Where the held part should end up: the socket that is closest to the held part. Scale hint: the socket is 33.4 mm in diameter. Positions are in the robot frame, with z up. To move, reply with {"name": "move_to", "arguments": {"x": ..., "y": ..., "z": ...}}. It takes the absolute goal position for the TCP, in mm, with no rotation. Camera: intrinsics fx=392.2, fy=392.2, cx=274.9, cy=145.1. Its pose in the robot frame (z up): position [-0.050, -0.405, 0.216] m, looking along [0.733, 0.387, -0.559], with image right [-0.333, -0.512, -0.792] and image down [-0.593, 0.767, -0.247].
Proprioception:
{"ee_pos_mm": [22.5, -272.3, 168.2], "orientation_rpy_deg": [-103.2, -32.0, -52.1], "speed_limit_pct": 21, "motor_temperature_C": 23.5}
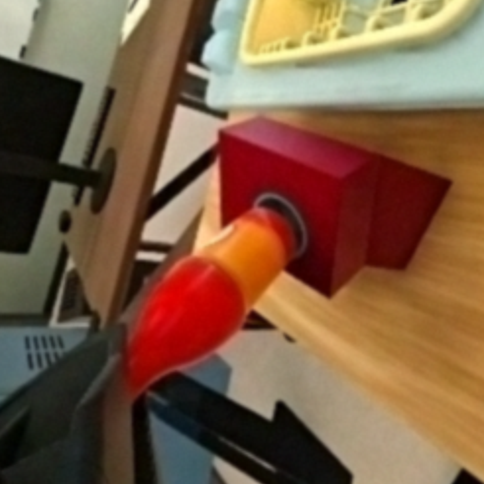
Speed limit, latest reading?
21%
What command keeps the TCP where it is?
{"name": "move_to", "arguments": {"x": 22.5, "y": -272.3, "z": 168.2}}
